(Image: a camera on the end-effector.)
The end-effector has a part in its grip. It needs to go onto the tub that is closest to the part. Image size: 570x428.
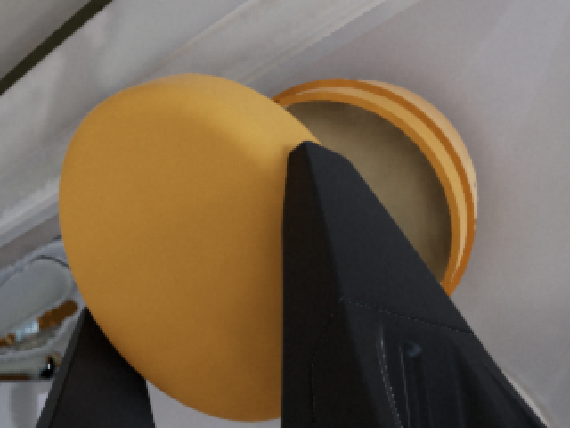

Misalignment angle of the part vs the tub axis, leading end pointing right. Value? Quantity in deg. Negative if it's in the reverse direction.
+7
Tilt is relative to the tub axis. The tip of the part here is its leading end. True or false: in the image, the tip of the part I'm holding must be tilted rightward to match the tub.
False
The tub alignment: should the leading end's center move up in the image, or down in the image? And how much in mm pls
down, 4.2 mm
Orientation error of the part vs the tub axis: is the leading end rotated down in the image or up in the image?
up
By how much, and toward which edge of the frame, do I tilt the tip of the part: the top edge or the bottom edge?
7° toward the bottom edge
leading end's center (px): [214, 247]
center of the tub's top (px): [325, 228]
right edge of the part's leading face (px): [376, 296]
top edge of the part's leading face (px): [203, 73]
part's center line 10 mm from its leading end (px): [183, 267]
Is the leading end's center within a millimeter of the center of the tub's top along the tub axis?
no
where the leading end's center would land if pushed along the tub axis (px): [281, 204]
